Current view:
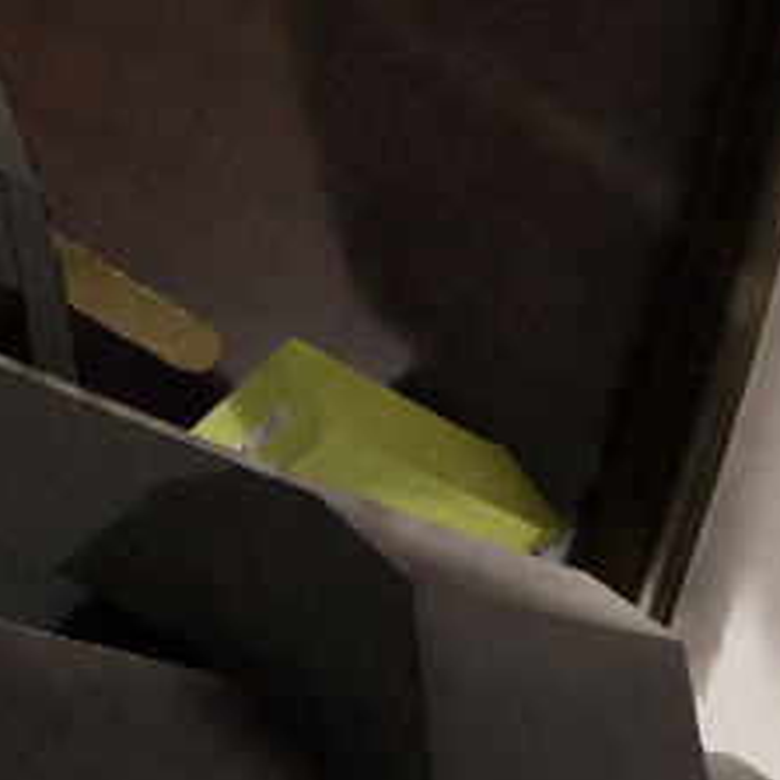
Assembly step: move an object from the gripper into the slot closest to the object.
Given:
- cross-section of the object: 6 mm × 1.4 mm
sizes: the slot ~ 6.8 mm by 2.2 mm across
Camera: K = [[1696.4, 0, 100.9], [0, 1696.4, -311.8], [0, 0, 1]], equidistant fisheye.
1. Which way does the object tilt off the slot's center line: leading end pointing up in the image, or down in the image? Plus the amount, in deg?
2° down
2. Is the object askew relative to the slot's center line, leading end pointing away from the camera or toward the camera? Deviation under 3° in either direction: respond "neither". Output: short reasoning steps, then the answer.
Leading end at [214, 358]
10 mm back along its center line: [147, 319]
If it were straight, that would be at [153, 325]
The difference has a component of 9.4 px away from the camera
At about 5.23 px/mm, that's 9.4 / 5.23 = 1.8 mm
Its rear end leans asin(1.8 / 10) = 10° that way, so its leading end points toward the camera
Answer: Toward
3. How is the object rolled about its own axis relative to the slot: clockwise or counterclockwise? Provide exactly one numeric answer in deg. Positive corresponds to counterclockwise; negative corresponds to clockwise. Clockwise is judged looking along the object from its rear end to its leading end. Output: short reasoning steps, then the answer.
Across its leading end, its midline runs from [202, 376] to [226, 340]
Matched to the slot, that would run from [200, 372] to [228, 344]
So it's rolled about 20° counterclockwise
Answer: 20
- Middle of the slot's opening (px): [261, 432]
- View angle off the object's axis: 62°
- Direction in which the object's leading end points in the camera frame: [0.78, 0.59, 0.21]
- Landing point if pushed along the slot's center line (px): [285, 396]
